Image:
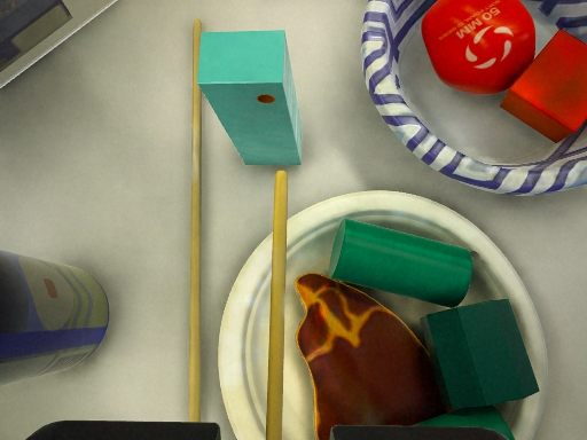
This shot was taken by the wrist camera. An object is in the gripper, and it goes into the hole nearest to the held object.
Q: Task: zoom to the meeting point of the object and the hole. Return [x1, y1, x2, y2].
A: [200, 70, 380, 250]
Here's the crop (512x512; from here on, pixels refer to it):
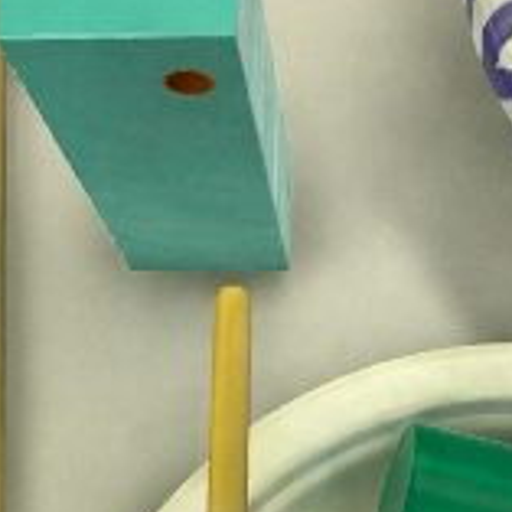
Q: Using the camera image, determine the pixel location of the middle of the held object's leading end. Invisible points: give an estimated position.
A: [233, 290]
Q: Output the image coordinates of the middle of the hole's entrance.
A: [188, 82]
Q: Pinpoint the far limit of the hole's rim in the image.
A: [188, 93]
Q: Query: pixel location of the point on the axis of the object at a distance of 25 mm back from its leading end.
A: [227, 488]
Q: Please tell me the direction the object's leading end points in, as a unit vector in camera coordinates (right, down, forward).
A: [0.02, -0.97, 0.23]
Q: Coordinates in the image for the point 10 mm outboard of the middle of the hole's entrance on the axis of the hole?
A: [184, 153]
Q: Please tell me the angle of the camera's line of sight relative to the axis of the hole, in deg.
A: 63°
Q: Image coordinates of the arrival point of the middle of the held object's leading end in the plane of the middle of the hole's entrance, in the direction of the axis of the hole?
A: [242, 76]
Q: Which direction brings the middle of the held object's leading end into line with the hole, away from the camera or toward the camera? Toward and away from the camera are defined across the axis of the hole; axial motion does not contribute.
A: Away
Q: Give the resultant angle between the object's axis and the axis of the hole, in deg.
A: 1°
